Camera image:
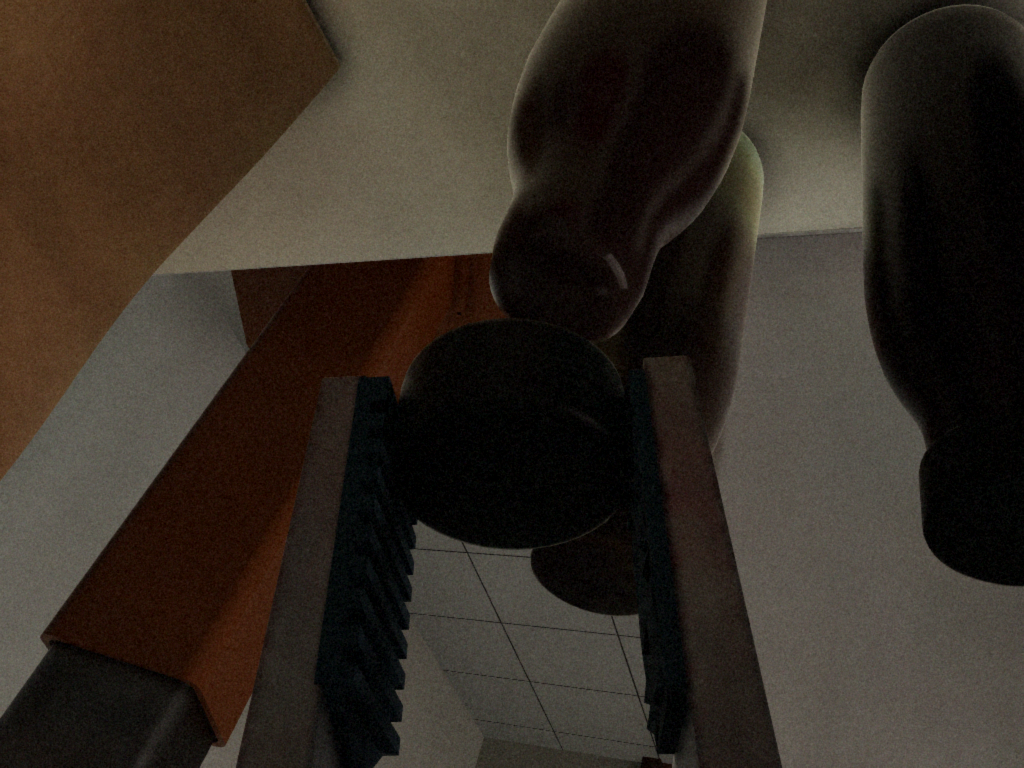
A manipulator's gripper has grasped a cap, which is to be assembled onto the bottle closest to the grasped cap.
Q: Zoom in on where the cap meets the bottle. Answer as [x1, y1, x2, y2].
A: [220, 180, 630, 590]
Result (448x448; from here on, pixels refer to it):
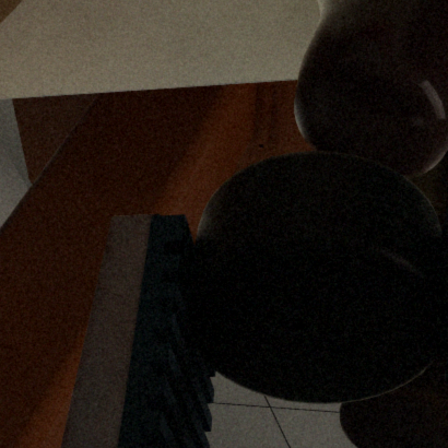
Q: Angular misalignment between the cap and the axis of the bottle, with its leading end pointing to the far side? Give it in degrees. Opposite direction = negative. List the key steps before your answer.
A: Leading end at (320, 241)
10 mm back along its center line: (317, 299)
If it were straight, that would be at (298, 298)
The difference has a component of 3.4 px to the near side
At about 5.05 px/mm, that's 3.4 / 5.05 = 0.7 mm
Its back end leans asin(0.7 / 10) = 4° that way, so its leading end points to the far side
Answer: 4
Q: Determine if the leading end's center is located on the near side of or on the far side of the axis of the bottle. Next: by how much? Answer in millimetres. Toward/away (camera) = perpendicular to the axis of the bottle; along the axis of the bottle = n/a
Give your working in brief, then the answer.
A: Leading end at (320, 241), bottle at (368, 129)
Gap along the axis ≈ 26.9 mm
Pushed straight on, it lands at (368, 115)
Its miss has a component of 13.7 px to the near side
Scale that way ≈ 5.09 px/mm
Offset = 13.7 / 5.09 = 2.7 mm
Answer: near side, 2.7 mm
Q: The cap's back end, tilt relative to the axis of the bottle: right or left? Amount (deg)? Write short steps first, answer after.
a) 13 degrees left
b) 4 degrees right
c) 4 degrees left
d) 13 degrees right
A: Leading end at (320, 241)
10 mm back along its center line: (317, 299)
If it were straight, that would be at (298, 298)
The difference has a component of 18.8 px right
At about 8.18 px/mm, that's 18.8 / 8.18 = 2.3 mm
Its back end leans asin(2.3 / 10) = 13° that way, so its leading end points left
Answer: d
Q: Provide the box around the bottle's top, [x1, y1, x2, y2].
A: [301, 71, 436, 182]
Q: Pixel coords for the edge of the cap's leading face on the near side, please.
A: (352, 151)
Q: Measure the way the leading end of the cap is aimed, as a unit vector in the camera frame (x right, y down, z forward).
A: [0.03, -0.70, 0.71]
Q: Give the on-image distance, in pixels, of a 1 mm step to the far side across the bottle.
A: 5.0
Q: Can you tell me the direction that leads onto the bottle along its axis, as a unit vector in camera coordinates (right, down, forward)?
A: [0.27, -0.68, 0.68]
